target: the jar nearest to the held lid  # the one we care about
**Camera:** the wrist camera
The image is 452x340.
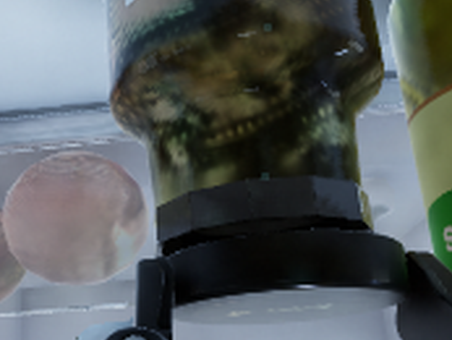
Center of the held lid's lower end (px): (276, 260)
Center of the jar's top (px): (261, 244)
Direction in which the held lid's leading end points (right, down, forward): [-0.04, -0.94, 0.33]
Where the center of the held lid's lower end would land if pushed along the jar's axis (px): (274, 246)

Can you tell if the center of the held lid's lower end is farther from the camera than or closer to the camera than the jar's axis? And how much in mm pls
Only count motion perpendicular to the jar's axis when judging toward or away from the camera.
Unclear from this view: somewhere between 5.0 mm closer and 9.0 mm farther. I'd look again from closer, or from another side.

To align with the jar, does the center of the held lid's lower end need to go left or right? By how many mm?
3.1 mm left

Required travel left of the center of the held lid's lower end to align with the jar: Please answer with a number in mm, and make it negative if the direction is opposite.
3.1
